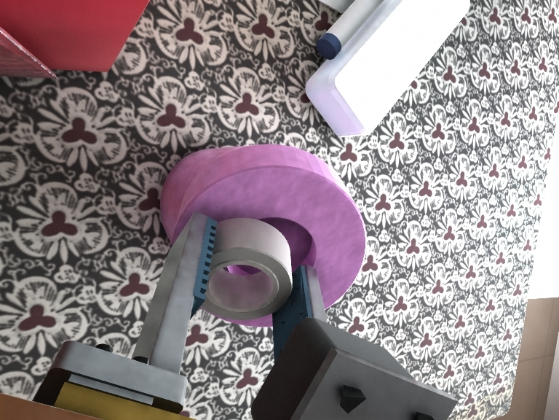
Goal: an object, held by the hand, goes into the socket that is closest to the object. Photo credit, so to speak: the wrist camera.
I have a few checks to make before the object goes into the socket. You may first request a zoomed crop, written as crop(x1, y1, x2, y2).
crop(70, 80, 360, 370)
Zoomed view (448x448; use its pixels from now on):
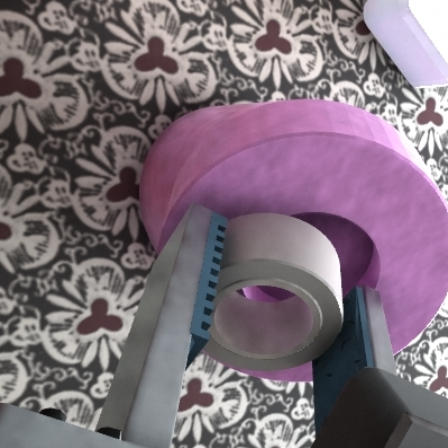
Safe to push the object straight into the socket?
No. Swing the object's tail end 4° right and 6° closer to the camera, pivoting on its leading end. Shift the object 11.9 mm right and 5.4 mm farther from the camera. Then slide it straight in.
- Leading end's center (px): (267, 270)
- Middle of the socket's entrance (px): (310, 273)
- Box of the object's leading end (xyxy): [194, 212, 339, 320]
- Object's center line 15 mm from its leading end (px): (264, 310)
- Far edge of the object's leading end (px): (273, 320)
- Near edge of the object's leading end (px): (260, 211)
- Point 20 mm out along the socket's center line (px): (316, 319)
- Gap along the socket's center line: 4.2 mm
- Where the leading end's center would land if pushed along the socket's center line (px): (267, 261)
